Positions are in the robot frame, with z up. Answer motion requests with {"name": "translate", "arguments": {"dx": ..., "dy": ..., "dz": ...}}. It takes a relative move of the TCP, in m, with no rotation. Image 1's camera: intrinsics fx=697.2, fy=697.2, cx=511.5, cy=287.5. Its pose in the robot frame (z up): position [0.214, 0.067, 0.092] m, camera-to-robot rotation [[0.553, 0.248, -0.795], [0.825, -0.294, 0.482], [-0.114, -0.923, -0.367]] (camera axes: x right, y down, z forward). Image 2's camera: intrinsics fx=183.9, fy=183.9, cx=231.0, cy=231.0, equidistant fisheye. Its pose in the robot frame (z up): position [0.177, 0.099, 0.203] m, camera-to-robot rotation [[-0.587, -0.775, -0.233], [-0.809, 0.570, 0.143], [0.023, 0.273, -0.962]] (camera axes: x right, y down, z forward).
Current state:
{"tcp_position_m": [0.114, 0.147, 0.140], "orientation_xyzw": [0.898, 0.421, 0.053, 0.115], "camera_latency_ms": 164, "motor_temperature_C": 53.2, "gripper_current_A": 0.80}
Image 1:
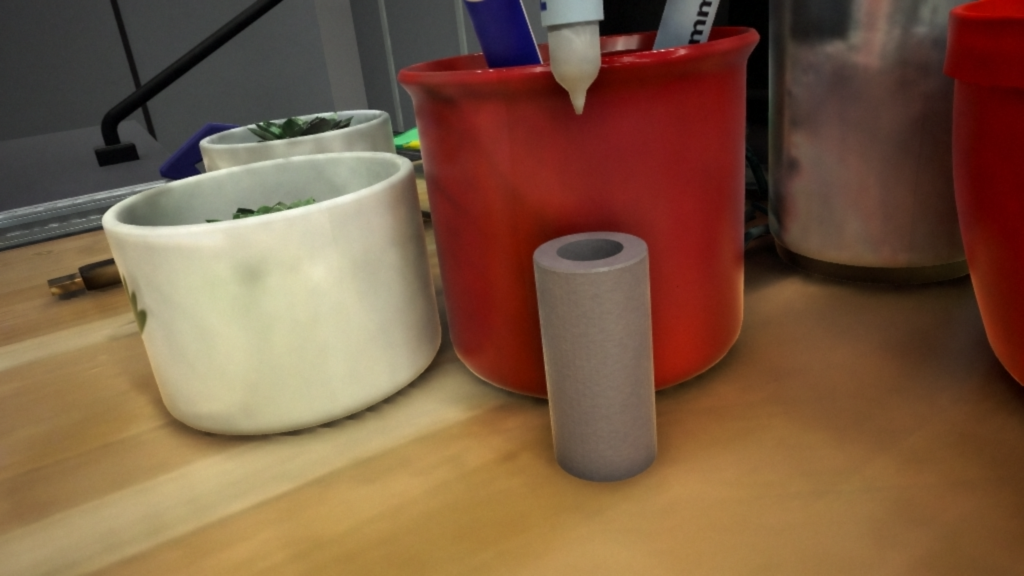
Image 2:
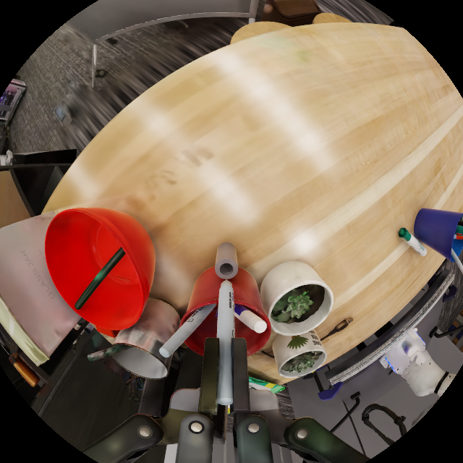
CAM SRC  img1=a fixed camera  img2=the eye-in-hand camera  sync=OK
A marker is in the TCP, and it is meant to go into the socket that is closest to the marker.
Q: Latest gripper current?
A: 0.80 A
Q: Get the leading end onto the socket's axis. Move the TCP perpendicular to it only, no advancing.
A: {"name": "translate", "arguments": {"dx": -0.003, "dy": 0.003, "dz": 0.000}}
